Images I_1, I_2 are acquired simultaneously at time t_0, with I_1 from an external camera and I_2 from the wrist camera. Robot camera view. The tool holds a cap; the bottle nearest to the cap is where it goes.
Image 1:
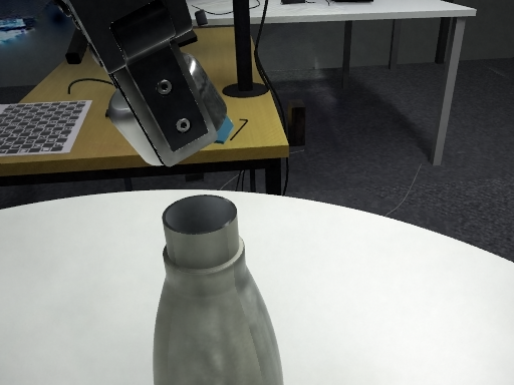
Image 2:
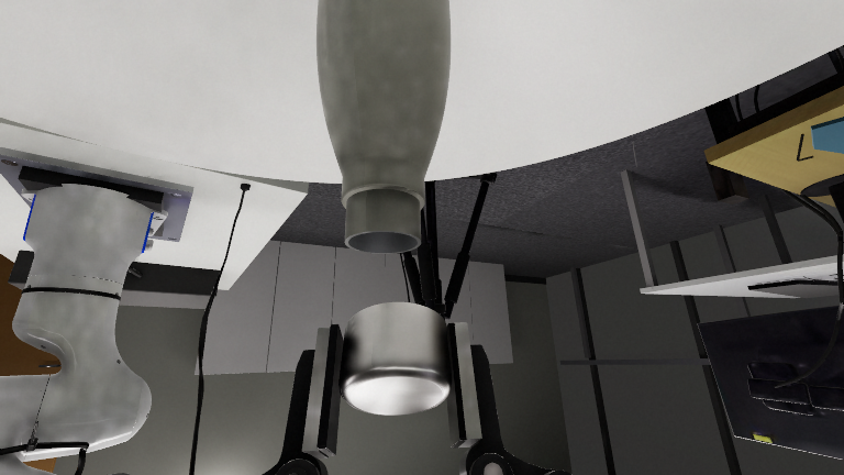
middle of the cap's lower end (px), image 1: (185, 132)
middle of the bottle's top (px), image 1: (199, 213)
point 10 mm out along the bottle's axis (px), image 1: (197, 192)
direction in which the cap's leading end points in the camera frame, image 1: [0.45, 0.66, 0.61]
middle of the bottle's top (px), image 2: (383, 243)
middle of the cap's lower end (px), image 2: (396, 328)
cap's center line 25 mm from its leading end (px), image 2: (396, 393)
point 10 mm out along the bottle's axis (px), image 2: (383, 266)
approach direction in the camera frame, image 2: [-0.02, -0.95, 0.32]
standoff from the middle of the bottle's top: 0.0351 m
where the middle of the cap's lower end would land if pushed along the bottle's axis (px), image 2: (396, 243)
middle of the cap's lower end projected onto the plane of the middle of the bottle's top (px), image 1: (194, 207)
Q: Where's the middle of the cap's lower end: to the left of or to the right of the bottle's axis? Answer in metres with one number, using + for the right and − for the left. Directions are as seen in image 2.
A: +0.0056
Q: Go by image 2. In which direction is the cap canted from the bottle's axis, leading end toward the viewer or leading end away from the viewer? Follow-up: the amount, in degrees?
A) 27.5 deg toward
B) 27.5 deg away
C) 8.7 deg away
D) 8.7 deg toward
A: B
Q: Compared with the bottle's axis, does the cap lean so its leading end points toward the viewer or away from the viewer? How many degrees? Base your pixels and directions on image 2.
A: away, 27.5 deg
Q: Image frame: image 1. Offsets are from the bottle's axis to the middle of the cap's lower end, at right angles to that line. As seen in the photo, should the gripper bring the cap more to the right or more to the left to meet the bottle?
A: It should bring it more to the right.
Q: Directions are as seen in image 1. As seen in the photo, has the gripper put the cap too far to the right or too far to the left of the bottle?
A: It has put it too far to the left.
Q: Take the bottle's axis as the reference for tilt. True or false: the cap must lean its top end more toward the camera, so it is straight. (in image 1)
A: False
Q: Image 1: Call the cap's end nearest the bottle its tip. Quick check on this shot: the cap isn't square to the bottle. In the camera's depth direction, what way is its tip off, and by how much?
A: Away from the camera, 8.3°
